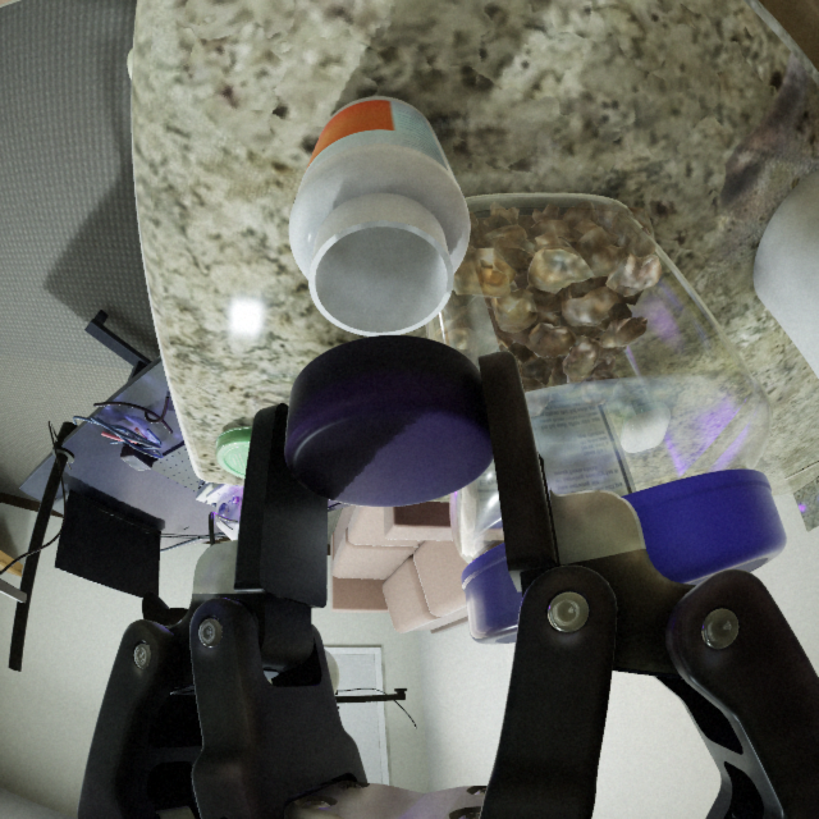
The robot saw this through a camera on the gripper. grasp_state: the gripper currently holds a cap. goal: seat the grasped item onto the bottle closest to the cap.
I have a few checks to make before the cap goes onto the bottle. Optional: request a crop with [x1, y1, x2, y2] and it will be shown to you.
[120, 180, 560, 620]
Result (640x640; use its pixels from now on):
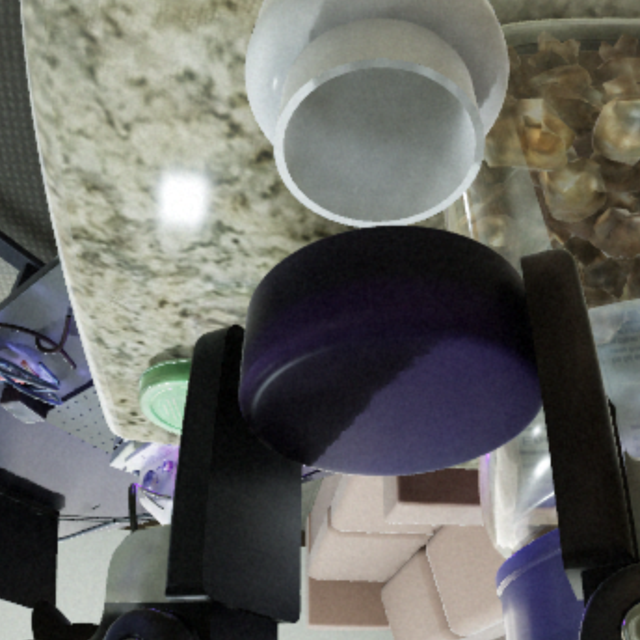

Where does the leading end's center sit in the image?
(389, 326)

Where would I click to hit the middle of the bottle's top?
(379, 152)

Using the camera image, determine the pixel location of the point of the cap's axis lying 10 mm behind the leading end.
(393, 387)

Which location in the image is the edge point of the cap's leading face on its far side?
(391, 397)

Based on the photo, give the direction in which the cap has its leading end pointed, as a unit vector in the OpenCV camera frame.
[-0.09, -0.81, 0.59]

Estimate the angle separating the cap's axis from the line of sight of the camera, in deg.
53°

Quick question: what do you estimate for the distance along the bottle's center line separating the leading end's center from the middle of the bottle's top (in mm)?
27.8 mm

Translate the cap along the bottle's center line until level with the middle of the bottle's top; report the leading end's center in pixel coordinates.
(383, 196)

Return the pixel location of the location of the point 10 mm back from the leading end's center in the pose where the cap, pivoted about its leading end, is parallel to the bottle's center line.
(391, 387)

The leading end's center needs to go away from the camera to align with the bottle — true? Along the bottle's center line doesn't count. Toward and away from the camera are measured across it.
No

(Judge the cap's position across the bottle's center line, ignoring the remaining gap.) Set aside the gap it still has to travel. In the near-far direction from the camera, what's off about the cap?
It's too far from the camera.

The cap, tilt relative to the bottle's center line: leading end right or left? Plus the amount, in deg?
Left, 1°

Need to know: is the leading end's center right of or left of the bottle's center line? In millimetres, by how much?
Right, 0.5 mm

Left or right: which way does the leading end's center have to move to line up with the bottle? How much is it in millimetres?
Left, 0.5 mm

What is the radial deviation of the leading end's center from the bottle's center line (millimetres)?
9.5 mm
